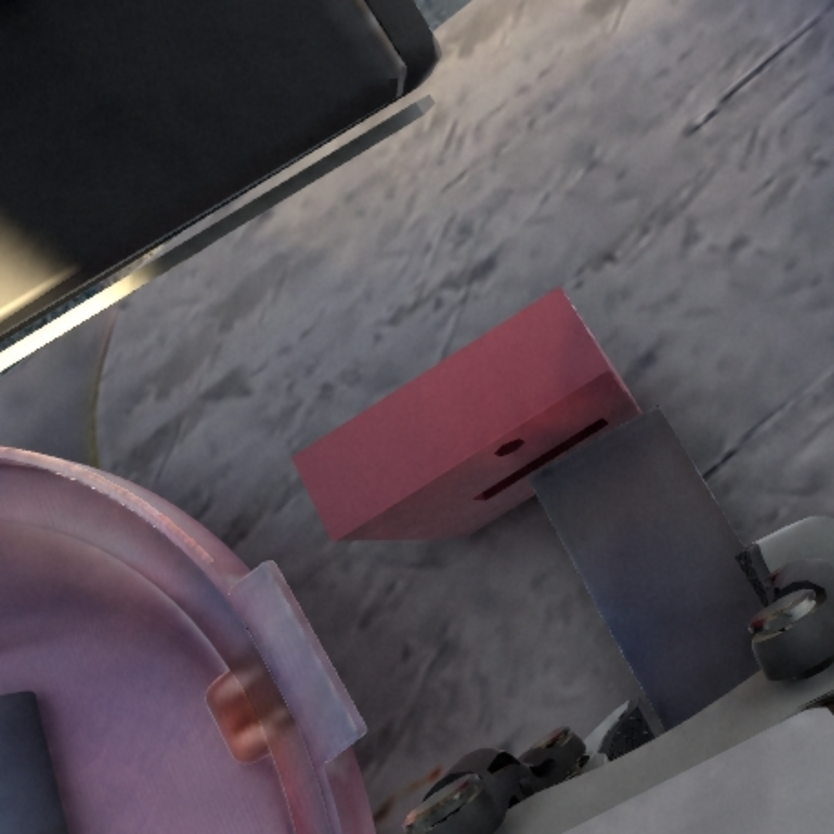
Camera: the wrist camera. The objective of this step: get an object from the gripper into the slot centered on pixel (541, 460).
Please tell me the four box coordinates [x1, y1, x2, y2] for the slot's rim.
[471, 417, 609, 501]
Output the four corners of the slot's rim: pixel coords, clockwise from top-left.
(471, 499), (602, 417), (609, 423), (485, 501)
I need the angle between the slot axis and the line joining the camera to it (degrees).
73°
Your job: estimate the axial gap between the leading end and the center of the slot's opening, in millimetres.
3.1 mm
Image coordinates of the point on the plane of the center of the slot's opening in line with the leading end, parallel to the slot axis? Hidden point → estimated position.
(588, 431)
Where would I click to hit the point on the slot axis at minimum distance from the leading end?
(547, 470)
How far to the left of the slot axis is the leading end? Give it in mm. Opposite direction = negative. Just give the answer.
-15.3
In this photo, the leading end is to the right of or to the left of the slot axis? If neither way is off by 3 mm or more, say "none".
right
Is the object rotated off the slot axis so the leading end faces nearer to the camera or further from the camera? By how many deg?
nearer, 1°
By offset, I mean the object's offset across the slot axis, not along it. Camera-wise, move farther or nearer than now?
Farther
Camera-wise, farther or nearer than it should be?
Nearer
